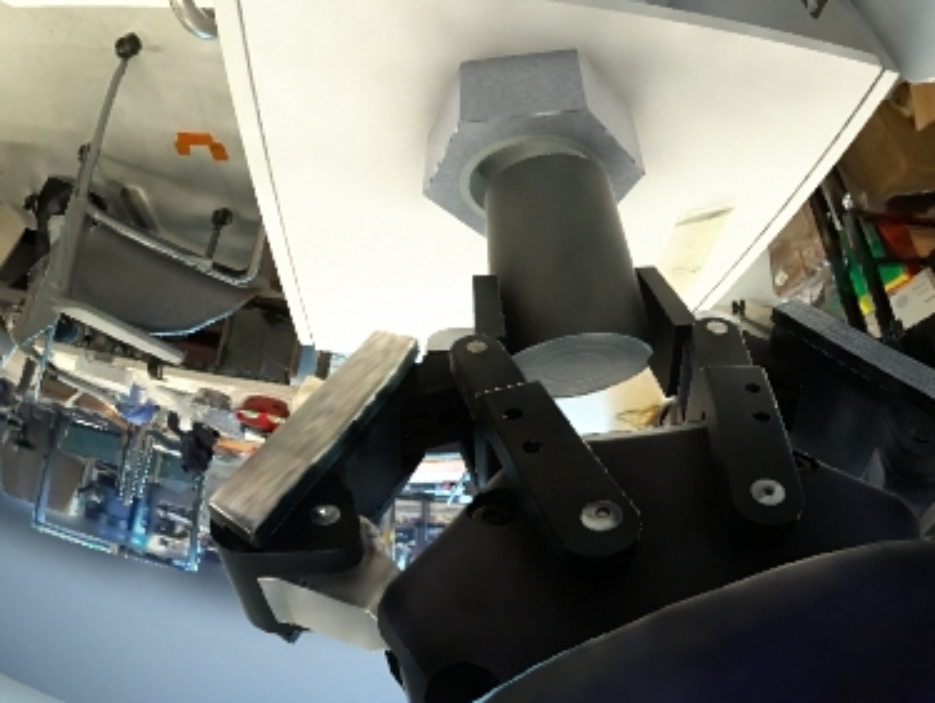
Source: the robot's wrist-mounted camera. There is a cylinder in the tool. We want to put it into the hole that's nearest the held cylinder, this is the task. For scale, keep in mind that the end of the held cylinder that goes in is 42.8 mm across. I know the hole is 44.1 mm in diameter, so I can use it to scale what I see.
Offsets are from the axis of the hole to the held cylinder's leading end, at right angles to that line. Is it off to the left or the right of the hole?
right
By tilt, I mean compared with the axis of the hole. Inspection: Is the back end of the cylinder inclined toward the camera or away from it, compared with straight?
The back end is inclined 2.3° toward the camera.
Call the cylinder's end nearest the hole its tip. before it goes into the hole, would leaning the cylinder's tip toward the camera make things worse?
no
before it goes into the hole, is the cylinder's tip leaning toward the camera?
no
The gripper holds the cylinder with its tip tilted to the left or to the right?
The tip is tilted to the left.
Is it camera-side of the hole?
Yes.
